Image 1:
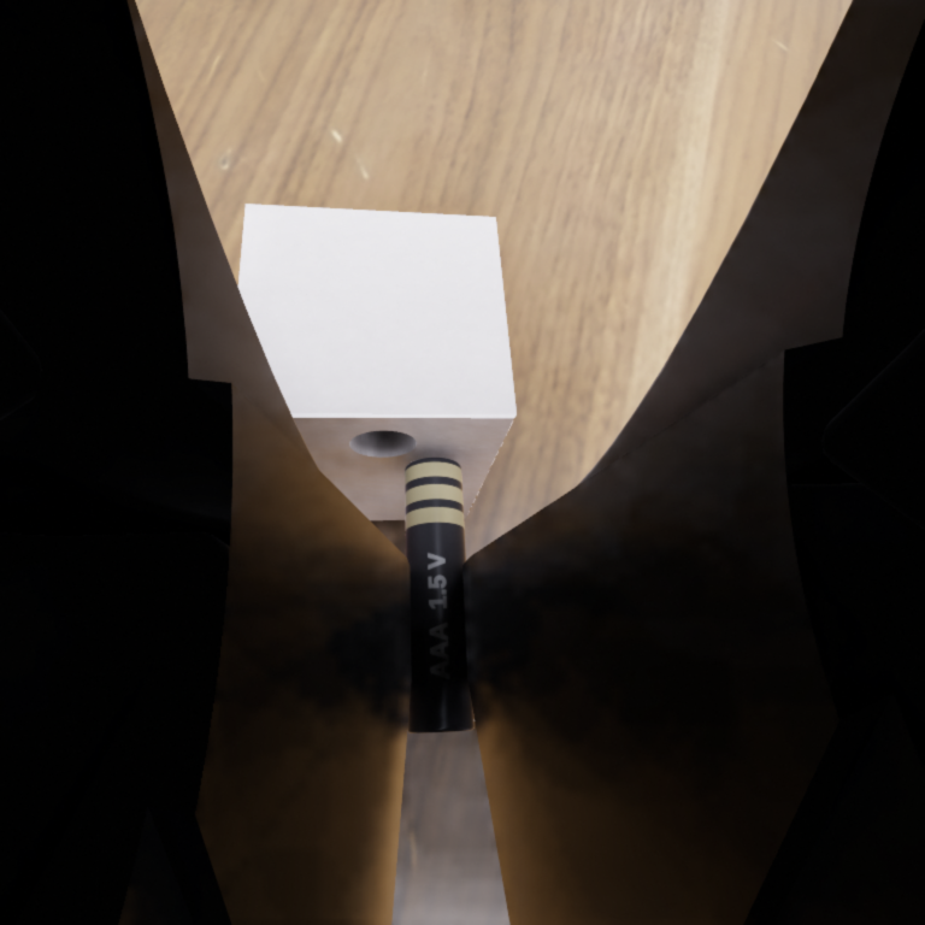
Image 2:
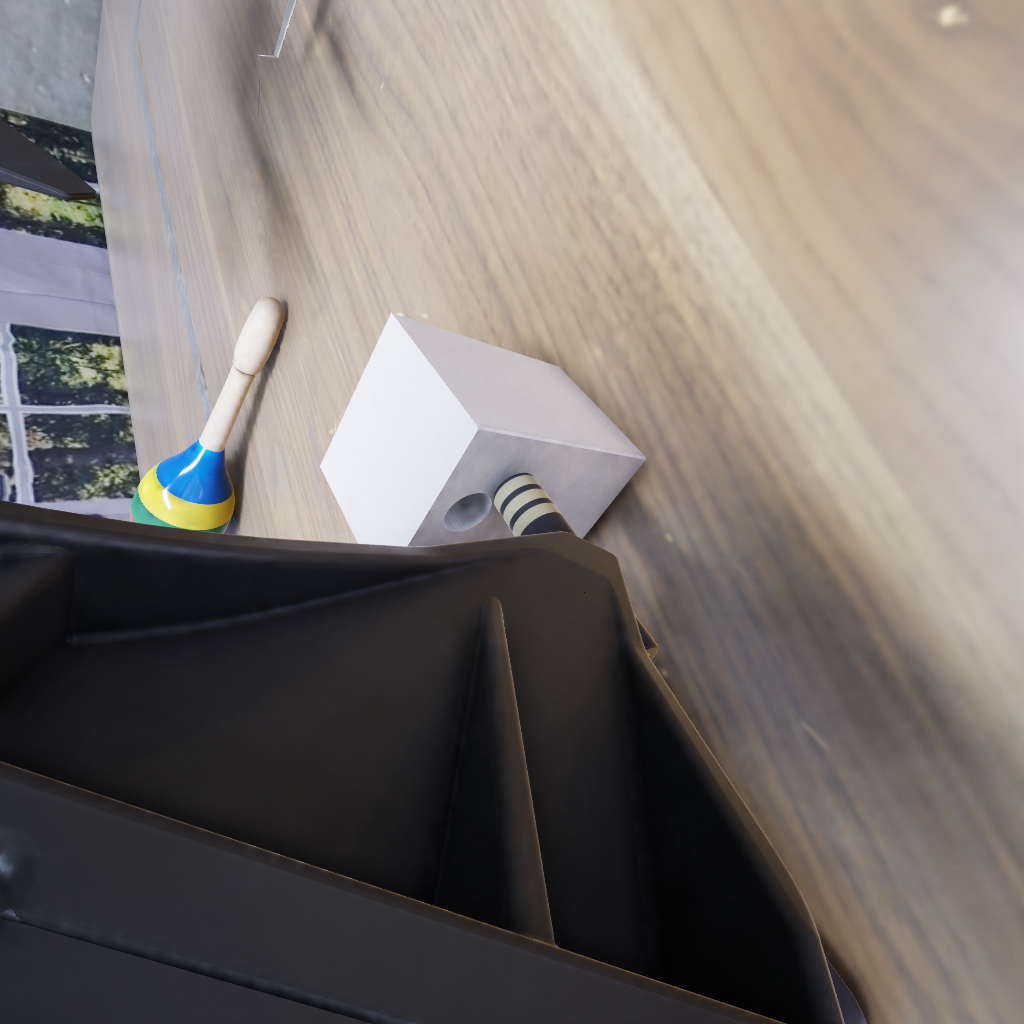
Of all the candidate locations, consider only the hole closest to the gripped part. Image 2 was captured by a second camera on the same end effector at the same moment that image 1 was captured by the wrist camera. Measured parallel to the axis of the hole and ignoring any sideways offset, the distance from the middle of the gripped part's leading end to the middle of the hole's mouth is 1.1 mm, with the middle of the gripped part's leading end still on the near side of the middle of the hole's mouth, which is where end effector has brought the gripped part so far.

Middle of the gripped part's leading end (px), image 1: (433, 462)
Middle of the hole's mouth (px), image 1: (383, 444)
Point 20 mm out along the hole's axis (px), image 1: (385, 560)
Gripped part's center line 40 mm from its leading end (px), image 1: (440, 700)
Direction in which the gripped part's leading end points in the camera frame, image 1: [-0.05, -0.92, 0.39]
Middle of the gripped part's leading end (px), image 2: (511, 486)
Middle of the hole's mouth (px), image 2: (468, 512)
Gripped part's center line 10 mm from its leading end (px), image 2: (534, 520)
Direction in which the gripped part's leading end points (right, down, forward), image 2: [-0.47, -0.70, 0.54]
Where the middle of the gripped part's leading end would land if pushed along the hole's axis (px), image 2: (508, 483)
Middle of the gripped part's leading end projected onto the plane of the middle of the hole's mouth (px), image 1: (432, 456)
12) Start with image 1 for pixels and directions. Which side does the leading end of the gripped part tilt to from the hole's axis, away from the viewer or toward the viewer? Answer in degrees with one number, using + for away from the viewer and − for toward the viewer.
+1
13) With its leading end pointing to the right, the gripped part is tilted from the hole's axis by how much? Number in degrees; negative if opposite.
+1
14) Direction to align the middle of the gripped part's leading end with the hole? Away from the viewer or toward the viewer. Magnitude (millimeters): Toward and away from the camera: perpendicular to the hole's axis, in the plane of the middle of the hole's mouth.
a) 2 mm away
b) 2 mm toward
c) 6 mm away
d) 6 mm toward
d
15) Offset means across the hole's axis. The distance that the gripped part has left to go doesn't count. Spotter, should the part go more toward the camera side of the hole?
Yes
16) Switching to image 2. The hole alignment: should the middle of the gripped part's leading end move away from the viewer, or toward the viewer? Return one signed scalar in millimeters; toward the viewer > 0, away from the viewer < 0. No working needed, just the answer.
0
